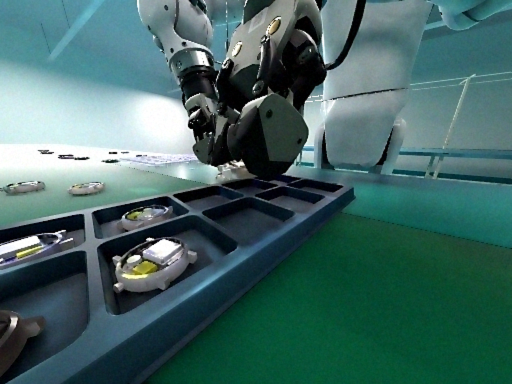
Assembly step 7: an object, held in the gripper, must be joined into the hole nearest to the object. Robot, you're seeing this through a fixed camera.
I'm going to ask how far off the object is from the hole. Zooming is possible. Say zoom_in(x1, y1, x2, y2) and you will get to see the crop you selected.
zoom_in(160, 130, 310, 280)
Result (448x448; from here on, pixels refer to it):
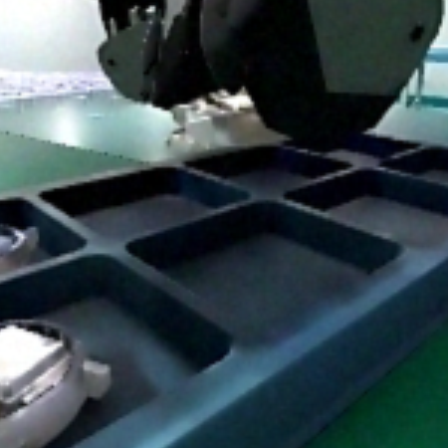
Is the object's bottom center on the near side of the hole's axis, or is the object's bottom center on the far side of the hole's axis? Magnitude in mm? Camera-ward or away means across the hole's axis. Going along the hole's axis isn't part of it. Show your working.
Bottom at [253, 129], hole at [265, 246]
Gap along the axis ≈ 33.8 mm
Pushed straight in, it lands at [254, 233]
Its miss has a component of 13.4 px to the far side
Scale that way ≈ 1.32 px/mm
Offset = 13.4 / 1.32 = 10.2 mm
So: 10.2 mm to the far side
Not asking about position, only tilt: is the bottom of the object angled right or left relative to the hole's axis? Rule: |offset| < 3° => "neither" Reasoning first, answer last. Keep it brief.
Bottom at [253, 129]
10 mm back along its center line: [249, 96]
If it were straight, that would be at [253, 95]
The difference has a component of 4.0 px left
At about 3.43 px/mm, that's 4.0 / 3.43 = 1.2 mm
Its upper end leans asin(1.2 / 10) = 7° that way, so its bottom points right
So: right
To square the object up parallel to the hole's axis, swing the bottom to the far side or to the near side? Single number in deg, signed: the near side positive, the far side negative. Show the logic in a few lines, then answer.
If it were straight, the object would be seen about 79° from end-on
It's seen about 74° from end-on
Its upper end leans 79 - 74 = 5° to the near side, so its bottom points to the far side
So: +5
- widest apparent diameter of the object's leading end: 120 px
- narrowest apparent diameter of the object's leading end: 34 px
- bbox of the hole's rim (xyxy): [118, 198, 411, 334]
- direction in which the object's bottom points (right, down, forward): [0.10, 0.92, 0.39]
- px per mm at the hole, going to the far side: 1.4
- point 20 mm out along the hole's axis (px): [265, 183]
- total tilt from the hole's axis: 9°
